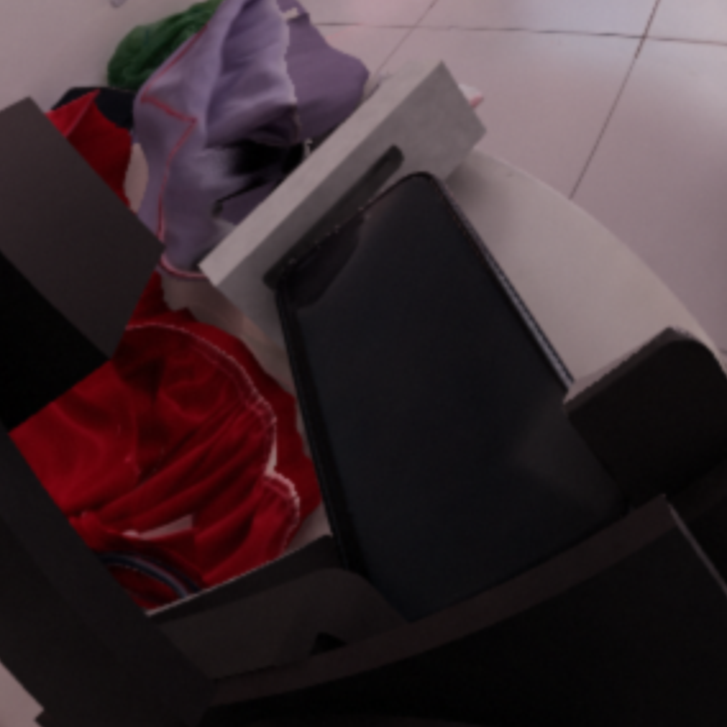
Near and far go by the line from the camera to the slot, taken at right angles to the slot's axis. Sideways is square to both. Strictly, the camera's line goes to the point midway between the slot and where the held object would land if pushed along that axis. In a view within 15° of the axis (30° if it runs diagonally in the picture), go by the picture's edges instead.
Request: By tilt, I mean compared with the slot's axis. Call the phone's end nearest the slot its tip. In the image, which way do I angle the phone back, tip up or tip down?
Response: Tip down

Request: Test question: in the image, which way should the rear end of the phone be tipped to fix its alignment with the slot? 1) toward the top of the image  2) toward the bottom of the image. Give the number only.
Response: 1

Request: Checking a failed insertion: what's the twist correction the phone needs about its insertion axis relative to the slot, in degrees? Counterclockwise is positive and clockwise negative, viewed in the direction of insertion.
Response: -5.9°
